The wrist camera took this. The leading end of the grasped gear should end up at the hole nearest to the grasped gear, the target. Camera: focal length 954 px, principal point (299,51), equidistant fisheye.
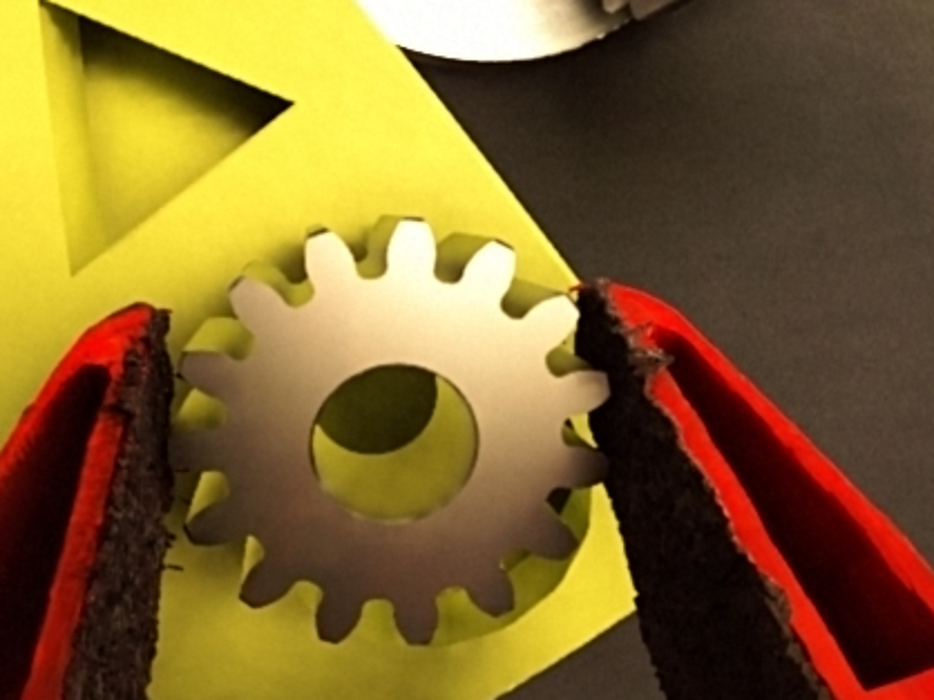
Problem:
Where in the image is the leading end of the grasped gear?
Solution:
(373,393)
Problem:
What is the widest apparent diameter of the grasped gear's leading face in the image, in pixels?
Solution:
357 px
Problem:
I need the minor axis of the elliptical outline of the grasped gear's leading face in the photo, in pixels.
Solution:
341 px
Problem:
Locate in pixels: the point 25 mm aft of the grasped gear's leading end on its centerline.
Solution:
(394,444)
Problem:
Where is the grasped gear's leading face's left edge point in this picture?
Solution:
(191,381)
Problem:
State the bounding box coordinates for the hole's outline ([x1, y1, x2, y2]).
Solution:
[257, 348, 591, 647]
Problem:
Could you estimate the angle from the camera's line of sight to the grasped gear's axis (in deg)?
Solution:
12°
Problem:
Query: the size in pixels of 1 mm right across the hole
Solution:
7.8
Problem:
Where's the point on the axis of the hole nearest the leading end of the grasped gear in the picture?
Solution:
(425,528)
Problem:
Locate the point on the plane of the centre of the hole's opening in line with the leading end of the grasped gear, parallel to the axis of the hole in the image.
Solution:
(376,377)
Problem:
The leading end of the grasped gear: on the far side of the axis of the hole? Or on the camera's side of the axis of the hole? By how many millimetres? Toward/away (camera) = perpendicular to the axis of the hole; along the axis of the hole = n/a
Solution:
camera's side, 17 mm
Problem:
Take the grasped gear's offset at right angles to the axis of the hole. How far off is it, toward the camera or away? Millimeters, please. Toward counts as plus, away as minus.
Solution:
+17 mm
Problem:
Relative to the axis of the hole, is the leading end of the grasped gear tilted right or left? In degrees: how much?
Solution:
left, 7°
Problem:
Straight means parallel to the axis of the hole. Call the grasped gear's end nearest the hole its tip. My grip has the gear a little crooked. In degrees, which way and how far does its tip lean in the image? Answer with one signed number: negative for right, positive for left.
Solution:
7°
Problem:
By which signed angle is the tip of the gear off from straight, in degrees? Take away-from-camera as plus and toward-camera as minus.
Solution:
+5°
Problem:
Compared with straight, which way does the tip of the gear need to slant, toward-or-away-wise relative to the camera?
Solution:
Toward the camera
